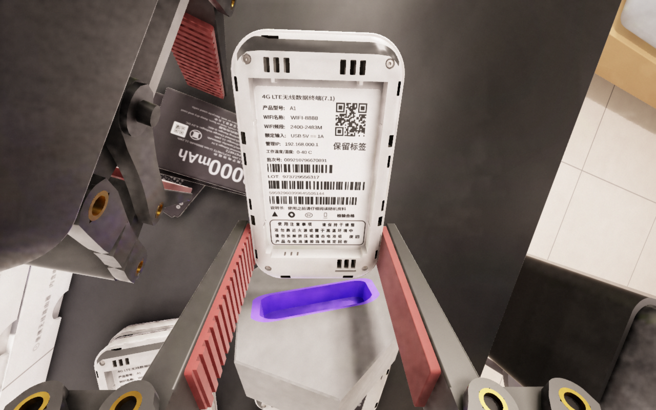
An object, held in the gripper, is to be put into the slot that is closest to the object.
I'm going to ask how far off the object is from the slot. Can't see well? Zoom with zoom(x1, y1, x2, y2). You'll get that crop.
zoom(120, 30, 500, 410)
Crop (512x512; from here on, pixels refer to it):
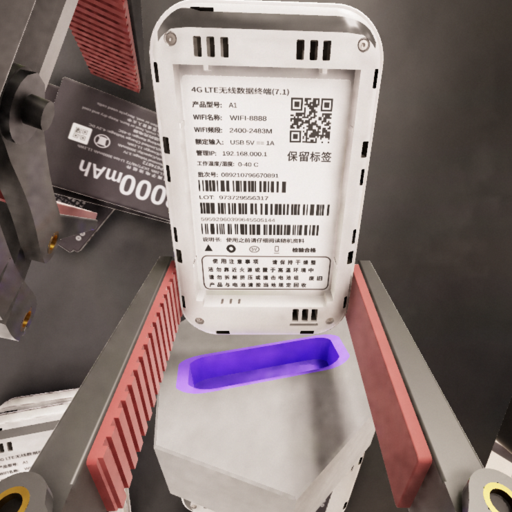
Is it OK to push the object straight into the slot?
Not yet. Tilt the object's rear end 8 deg closer to the camera, pivoting on its leading end. Turn it 11 deg counterclockwise, as seen from its rear end. Shift the object 2.8 mm closer to the camera. Then push it straight in.
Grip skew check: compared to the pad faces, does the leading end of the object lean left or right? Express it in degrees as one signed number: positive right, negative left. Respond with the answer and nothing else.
1
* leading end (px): [265, 327]
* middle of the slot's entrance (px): [265, 361]
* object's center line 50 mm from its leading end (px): [266, 212]
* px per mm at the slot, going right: 2.4
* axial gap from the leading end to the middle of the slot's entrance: 18.1 mm
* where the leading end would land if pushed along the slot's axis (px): [265, 356]
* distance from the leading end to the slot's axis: 2.8 mm
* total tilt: 8 deg
